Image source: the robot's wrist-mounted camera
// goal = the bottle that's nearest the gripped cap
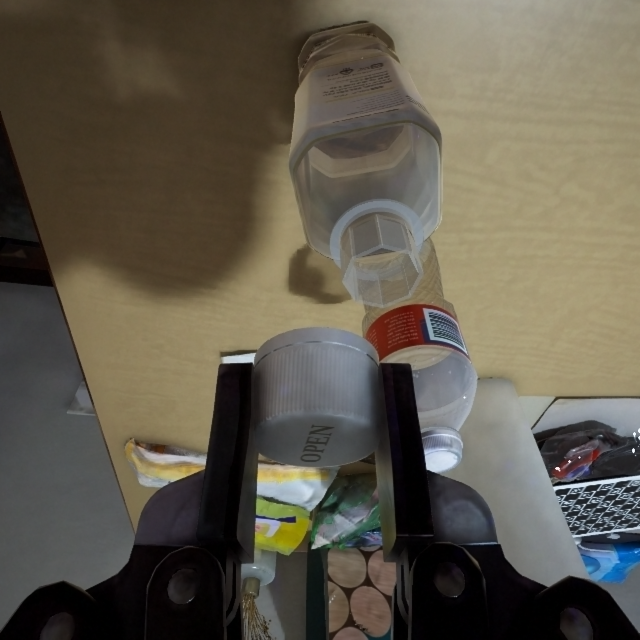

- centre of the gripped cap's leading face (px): [316, 363]
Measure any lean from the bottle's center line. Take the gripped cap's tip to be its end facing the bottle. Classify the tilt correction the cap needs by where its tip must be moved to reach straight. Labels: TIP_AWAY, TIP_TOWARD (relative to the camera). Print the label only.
TIP_AWAY
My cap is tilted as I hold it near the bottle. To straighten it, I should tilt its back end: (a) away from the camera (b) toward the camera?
b
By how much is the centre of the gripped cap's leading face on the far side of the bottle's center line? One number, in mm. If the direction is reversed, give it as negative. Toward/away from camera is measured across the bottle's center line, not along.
-6.0
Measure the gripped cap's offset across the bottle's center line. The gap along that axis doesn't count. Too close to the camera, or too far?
Too close.
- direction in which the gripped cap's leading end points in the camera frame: [0.00, -0.79, 0.61]
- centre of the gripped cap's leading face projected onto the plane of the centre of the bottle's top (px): [316, 269]
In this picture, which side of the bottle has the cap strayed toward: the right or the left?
It has strayed toward the left.
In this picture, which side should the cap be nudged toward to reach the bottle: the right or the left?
It should be nudged toward the right.
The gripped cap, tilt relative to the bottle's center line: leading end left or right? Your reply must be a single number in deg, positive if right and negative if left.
1
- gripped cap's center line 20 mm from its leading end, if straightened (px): [316, 432]
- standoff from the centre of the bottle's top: 39.4 mm
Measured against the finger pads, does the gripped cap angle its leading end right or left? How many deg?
0°
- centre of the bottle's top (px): [382, 277]
